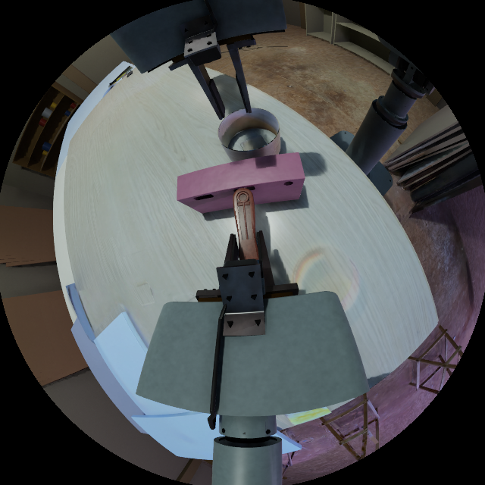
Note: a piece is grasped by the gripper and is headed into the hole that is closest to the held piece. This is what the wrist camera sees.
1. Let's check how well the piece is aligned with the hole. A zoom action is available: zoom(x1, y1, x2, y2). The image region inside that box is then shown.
zoom(200, 170, 300, 270)
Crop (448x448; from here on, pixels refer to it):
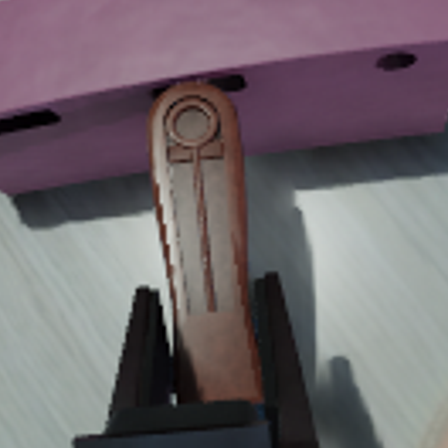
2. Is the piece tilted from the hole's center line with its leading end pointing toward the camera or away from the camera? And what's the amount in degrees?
Away, 0.3 degrees
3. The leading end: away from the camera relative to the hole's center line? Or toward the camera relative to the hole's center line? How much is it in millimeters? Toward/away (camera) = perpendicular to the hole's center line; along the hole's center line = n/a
Unclear from this view: somewhere between 10 mm toward and 2 mm away. I'd look again from closer, or from another side.
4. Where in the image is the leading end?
[189, 85]
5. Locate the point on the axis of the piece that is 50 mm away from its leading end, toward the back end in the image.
[204, 241]
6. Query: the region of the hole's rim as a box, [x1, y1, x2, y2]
[147, 74, 247, 102]
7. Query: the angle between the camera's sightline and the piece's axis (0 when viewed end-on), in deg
66.1 degrees
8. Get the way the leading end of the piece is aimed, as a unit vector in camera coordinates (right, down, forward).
[-0.09, -0.99, 0.10]
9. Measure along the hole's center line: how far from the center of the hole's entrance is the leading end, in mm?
0 mm
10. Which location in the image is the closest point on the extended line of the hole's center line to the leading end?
[197, 89]
